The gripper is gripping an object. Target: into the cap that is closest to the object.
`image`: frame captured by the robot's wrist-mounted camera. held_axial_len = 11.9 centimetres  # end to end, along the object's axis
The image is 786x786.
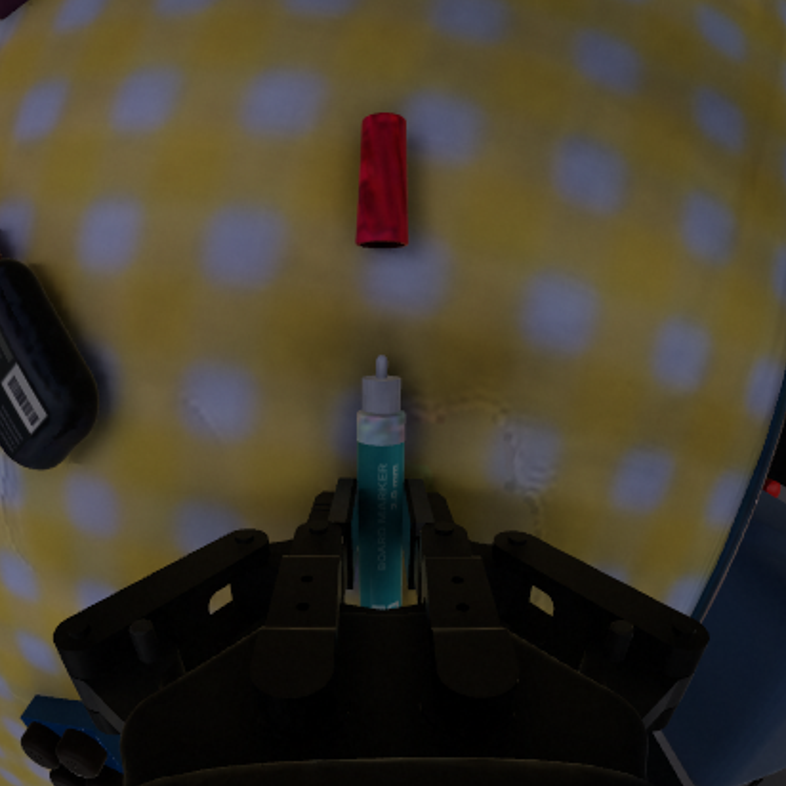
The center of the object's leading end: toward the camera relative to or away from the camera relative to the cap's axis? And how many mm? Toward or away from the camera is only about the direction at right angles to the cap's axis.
Hard to tell from this view: probably between 10.0 mm toward and 7.0 mm away. A closer look or another angle would help.
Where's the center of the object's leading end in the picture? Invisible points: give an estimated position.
[381, 355]
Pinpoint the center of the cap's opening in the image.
[382, 244]
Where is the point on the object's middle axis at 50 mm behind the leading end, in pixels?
[380, 503]
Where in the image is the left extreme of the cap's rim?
[359, 244]
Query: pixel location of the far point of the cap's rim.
[381, 247]
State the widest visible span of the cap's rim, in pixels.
45 px
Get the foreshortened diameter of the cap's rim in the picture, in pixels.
6 px
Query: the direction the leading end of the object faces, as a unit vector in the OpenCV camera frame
[0.02, -0.95, -0.30]
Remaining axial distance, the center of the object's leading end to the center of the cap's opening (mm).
34.8 mm
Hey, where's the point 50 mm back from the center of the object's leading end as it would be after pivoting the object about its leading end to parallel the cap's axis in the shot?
[383, 503]
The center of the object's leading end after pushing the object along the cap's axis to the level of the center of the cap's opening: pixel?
[381, 244]
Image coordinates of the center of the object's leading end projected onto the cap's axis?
[382, 355]
